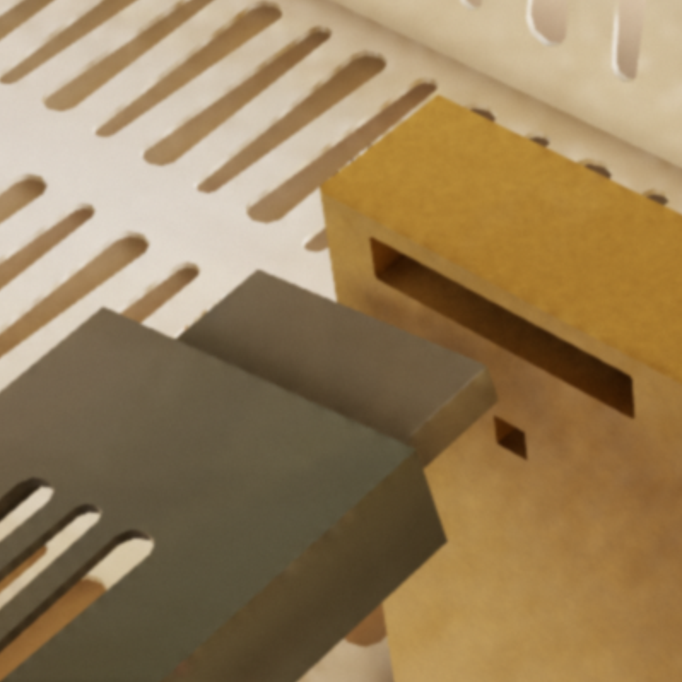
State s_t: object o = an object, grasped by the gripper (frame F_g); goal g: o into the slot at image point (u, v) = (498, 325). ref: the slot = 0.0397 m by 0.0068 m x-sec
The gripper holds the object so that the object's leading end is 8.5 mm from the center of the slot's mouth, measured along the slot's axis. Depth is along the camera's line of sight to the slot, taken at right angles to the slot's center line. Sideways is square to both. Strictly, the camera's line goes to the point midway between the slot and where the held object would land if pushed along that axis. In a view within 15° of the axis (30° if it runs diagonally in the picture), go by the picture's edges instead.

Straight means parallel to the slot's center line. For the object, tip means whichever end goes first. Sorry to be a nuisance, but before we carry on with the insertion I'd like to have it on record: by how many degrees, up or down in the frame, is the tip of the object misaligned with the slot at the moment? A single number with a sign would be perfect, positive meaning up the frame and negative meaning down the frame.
+1.8°
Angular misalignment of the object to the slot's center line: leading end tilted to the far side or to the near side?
Near side
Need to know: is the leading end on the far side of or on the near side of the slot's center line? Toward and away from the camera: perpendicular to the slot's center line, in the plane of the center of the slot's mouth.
Far side
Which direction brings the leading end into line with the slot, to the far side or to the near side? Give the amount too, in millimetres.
8 mm to the near side
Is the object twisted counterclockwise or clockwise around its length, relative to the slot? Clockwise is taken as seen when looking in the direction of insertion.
Counterclockwise
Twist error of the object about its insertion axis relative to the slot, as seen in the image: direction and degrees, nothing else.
counterclockwise 9.2°
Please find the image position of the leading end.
[373, 333]
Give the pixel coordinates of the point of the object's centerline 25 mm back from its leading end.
[224, 464]
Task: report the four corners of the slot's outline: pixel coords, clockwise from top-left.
[369, 235], [632, 376], [635, 420], [375, 278]
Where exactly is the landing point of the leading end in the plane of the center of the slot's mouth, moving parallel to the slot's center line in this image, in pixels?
[423, 293]
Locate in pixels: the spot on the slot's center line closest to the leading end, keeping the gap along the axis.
[449, 366]
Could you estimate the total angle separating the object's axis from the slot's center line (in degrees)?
3.2
